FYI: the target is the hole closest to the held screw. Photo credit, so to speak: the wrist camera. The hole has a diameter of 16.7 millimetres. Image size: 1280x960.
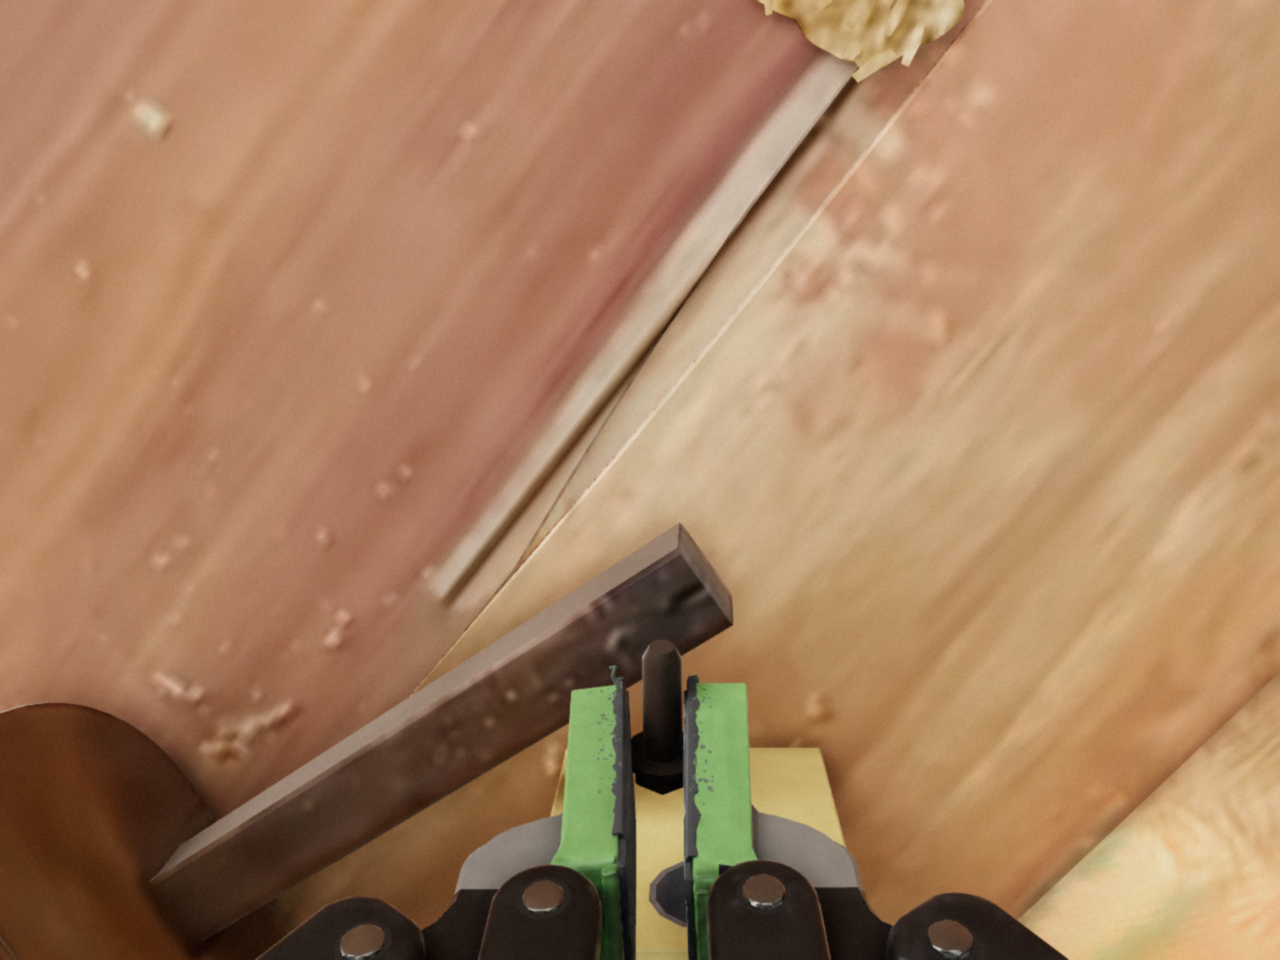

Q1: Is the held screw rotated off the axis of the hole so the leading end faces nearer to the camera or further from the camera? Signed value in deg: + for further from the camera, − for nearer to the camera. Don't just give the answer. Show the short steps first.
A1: If it were straight, the held screw would be seen about 61° from end-on
It's seen about 50° from end-on
Its rear end leans 61 - 50 = 11° nearer to the camera, so its leading end points further from the camera
Final answer: 11
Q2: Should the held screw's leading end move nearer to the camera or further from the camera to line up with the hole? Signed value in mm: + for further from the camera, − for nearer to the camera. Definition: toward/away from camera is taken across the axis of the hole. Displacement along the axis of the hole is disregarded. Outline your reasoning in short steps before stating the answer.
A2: Leading end at (663, 775), hole at (707, 892)
Gap along the axis ≈ 23.6 mm
Pushed straight in, it lands at (666, 916)
Its miss has a component of 23.8 px nearer to the camera
Scale that way ≈ 3.96 px/mm
Offset = 23.8 / 3.96 = 6.0 mm
Final answer: 6.0
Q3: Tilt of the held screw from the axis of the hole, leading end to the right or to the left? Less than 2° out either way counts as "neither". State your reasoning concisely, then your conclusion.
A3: Leading end at (663, 775)
20 mm back along its center line: (661, 661)
If it were straight, that would be at (660, 649)
The difference has a component of 2.0 px to the right
At about 7.04 px/mm, that's 2.0 / 7.04 = 0.3 mm
Its rear end leans asin(0.3 / 20) = 1° that way, so its leading end points to the left
Final answer: neither
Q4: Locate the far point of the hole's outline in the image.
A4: (706, 862)
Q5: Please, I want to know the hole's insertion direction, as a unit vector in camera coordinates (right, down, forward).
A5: [0.03, 0.97, 0.22]
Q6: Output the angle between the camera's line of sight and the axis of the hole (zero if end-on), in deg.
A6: 56°
